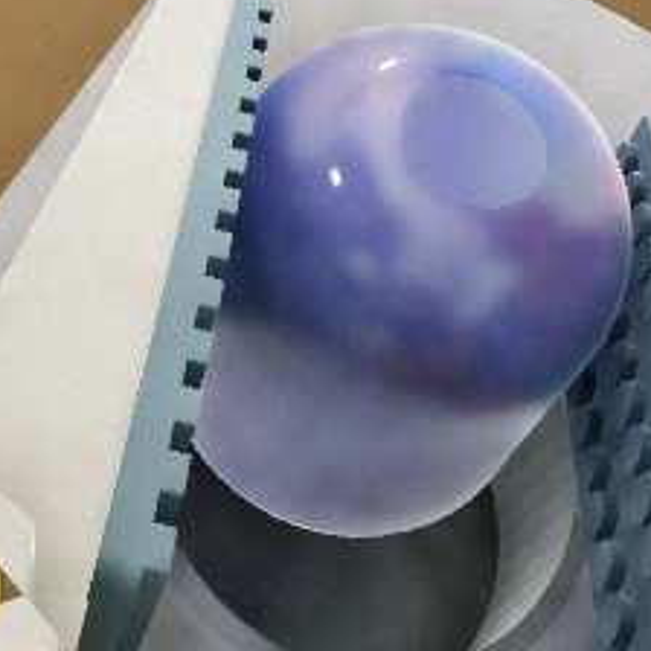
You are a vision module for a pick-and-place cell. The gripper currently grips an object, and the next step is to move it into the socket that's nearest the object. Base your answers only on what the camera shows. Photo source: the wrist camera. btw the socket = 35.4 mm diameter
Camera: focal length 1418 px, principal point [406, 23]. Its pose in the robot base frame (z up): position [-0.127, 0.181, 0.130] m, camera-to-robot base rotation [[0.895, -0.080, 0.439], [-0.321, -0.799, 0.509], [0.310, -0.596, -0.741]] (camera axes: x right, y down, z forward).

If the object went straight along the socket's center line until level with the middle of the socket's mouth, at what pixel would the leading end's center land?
[334, 369]

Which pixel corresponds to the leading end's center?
[341, 359]

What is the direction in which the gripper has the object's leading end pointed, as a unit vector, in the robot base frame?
[0.01, -0.01, -1.00]

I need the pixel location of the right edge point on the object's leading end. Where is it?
[512, 382]

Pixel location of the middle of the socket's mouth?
[372, 437]

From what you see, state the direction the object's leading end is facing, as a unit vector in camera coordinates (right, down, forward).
[-0.30, 0.61, 0.74]

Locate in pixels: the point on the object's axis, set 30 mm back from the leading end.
[462, 160]

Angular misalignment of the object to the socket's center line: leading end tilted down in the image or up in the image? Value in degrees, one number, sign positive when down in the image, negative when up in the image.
1

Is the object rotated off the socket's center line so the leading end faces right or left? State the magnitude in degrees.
Right, 1°

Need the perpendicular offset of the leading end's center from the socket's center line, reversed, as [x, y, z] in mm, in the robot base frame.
[1.3, -6.2, 0.0]

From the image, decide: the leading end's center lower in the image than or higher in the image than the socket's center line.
Higher

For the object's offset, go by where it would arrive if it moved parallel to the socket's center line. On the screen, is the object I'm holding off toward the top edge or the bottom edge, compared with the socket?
top

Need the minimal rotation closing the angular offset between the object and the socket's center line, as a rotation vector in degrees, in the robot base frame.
[1, 1, 0]

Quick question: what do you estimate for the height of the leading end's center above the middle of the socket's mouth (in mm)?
2.1 mm

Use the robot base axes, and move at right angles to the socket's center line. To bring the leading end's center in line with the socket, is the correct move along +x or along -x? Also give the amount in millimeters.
+x, 1.3 mm
